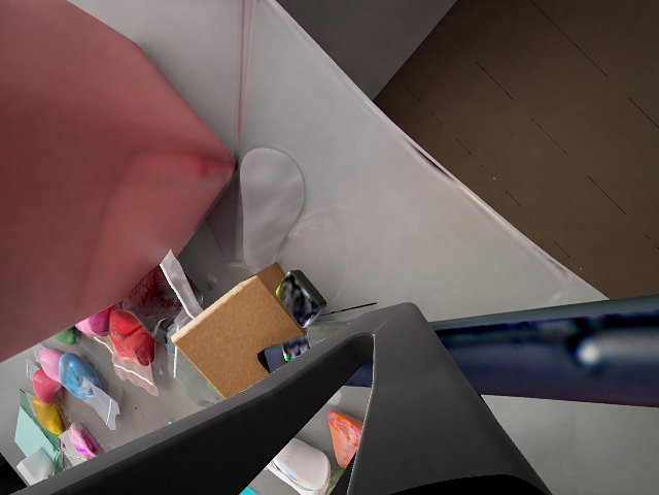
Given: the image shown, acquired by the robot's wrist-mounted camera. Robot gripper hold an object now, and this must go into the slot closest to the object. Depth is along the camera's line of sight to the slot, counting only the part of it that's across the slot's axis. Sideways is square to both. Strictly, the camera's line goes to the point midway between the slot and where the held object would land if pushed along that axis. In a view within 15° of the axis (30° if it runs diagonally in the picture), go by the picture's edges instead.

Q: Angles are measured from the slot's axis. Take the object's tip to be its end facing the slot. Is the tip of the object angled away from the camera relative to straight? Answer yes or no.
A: no
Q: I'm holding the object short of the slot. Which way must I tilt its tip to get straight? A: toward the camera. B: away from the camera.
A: B
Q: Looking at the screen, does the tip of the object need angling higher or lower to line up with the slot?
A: Higher
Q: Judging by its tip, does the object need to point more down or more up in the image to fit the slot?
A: up
